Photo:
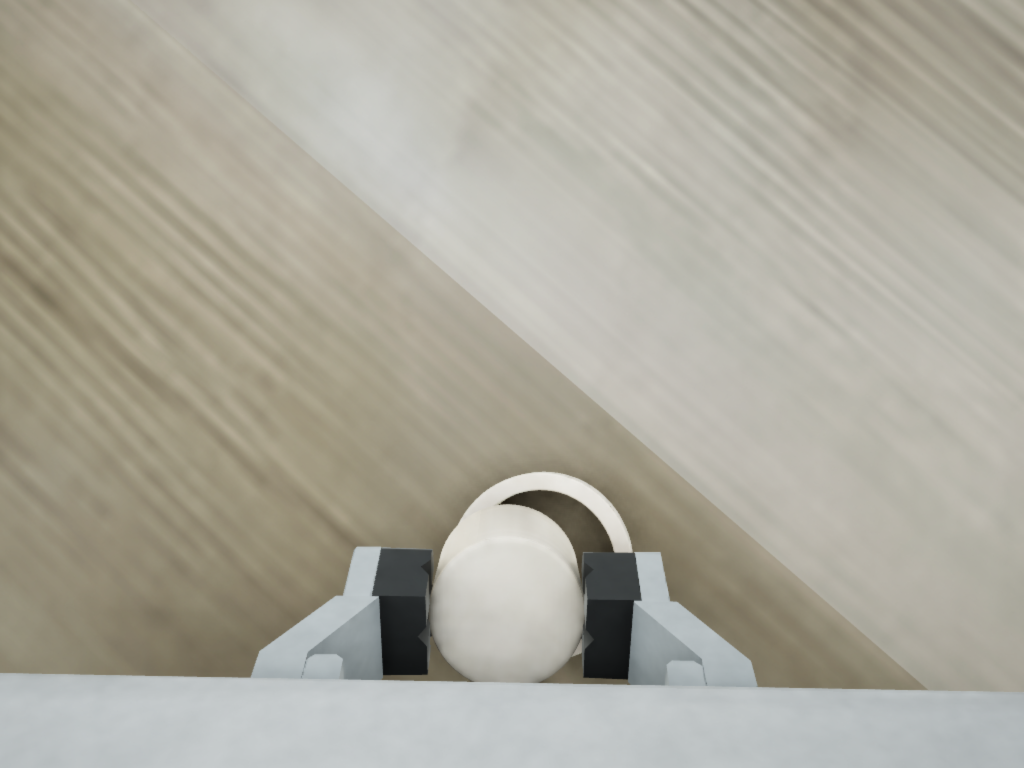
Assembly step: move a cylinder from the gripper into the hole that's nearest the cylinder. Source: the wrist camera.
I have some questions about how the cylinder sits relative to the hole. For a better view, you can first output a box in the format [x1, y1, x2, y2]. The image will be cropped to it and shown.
[380, 320, 790, 730]
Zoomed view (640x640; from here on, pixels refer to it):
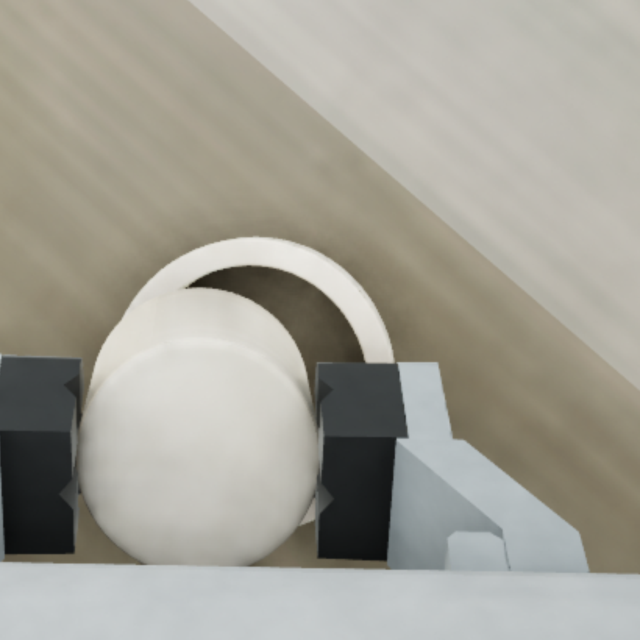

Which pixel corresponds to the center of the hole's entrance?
[249, 385]

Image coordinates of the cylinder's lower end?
[199, 392]

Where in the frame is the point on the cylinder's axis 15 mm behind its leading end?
[199, 425]

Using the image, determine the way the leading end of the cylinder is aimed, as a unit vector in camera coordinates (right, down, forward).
[0.00, -0.11, 0.99]

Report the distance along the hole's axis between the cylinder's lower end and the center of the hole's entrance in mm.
Can't tell exactly when looking along the axis: probably 0 to 13 mm. A side view would settle it.

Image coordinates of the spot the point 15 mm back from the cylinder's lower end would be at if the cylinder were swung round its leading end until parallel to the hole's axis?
[188, 405]

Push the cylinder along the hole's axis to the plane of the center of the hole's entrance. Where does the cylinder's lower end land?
[204, 387]

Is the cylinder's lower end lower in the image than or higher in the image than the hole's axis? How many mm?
0.4 mm lower

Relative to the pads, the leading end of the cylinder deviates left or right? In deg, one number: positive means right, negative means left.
0

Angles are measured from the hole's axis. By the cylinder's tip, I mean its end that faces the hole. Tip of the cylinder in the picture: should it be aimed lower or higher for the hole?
lower

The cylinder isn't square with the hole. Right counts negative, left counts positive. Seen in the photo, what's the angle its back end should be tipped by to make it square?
5°

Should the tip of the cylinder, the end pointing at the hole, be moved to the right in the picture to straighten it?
Yes
